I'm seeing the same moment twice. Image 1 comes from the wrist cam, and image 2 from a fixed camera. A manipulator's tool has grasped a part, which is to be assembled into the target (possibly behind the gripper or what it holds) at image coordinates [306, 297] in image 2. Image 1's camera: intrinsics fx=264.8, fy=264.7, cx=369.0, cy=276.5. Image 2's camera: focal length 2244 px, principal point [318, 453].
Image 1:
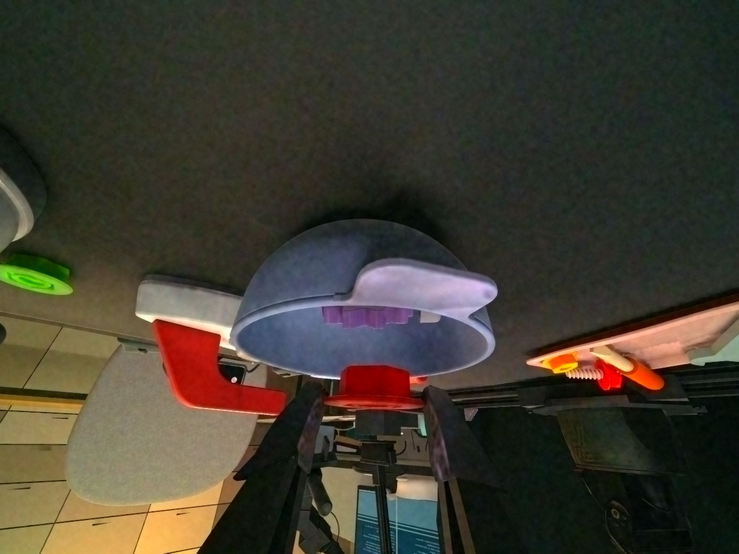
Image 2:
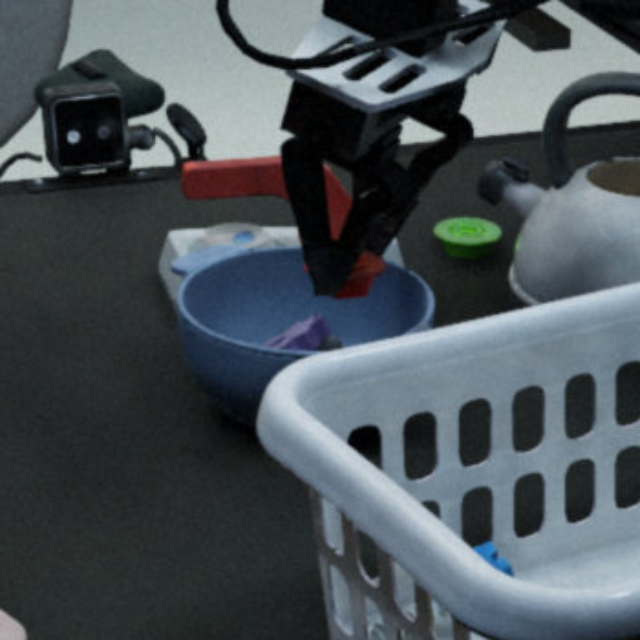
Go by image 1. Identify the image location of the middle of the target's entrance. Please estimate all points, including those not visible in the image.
[362, 354]

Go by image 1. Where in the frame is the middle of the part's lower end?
[374, 371]

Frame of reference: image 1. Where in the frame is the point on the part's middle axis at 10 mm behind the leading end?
[373, 399]

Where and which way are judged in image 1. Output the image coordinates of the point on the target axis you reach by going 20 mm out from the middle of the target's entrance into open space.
[360, 400]

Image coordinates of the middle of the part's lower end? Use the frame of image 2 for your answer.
[344, 288]

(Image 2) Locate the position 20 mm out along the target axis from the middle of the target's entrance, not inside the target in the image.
[307, 257]

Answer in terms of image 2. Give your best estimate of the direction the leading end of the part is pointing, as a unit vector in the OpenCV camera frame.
[0.00, 0.89, 0.46]

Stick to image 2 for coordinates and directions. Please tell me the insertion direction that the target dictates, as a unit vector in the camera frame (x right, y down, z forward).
[-0.02, 0.88, 0.47]

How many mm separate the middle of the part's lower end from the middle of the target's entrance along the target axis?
12 mm

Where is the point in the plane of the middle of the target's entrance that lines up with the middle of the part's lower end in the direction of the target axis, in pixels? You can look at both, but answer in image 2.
[344, 312]

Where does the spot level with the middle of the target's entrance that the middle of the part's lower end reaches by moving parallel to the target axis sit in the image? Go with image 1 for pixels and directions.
[374, 341]

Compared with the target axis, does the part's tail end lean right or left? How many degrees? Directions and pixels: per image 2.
1 deg left

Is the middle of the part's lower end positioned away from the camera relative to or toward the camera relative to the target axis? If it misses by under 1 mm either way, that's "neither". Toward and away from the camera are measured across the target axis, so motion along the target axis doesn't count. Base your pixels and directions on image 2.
Toward

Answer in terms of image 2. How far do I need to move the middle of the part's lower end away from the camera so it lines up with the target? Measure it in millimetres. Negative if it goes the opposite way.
15
